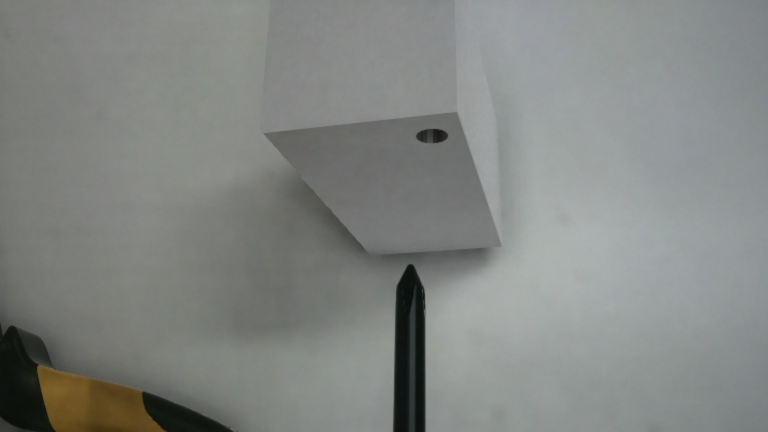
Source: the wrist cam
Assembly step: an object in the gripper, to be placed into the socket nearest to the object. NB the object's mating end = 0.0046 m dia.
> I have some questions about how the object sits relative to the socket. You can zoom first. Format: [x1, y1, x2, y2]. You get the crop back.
[130, 2, 560, 432]
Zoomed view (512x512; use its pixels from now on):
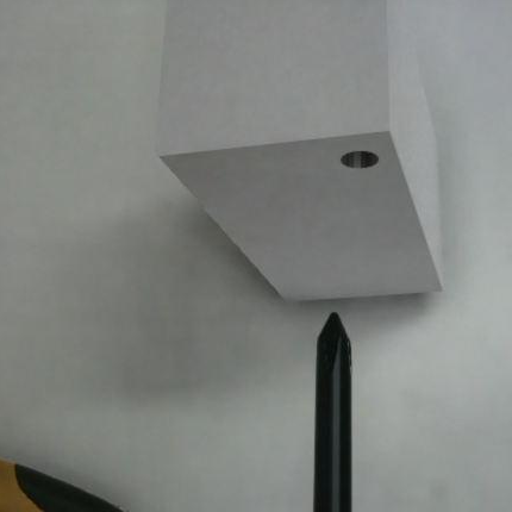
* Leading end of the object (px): (334, 313)
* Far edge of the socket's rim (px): (359, 168)
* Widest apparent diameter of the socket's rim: 38 px
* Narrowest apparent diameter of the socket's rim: 17 px
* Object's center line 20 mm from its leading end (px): (332, 468)
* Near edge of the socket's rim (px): (359, 150)
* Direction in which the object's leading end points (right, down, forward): [0.03, -0.90, 0.43]
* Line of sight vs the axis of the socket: 63°
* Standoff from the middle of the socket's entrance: 23.2 mm
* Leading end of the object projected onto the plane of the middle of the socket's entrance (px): (334, 153)
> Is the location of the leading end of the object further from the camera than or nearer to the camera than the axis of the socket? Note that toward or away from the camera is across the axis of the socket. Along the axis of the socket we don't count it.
Nearer
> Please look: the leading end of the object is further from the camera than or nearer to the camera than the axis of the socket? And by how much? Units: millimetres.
Nearer, 2.2 mm
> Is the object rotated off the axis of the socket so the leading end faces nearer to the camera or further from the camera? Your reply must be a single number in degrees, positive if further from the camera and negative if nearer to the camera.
5
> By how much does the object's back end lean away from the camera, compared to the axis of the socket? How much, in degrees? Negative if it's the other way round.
-5
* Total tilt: 5°
